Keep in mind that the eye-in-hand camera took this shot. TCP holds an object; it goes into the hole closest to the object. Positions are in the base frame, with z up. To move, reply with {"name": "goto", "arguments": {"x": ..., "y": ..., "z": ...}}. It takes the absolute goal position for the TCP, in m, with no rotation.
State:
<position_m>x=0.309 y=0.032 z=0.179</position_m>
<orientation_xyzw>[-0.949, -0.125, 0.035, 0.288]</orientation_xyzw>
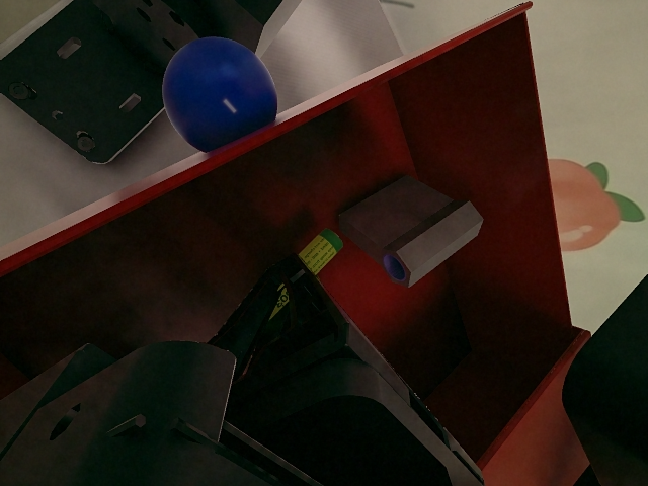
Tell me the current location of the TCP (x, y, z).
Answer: x=0.309 y=0.032 z=0.179

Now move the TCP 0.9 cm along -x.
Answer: {"name": "goto", "arguments": {"x": 0.300, "y": 0.032, "z": 0.179}}
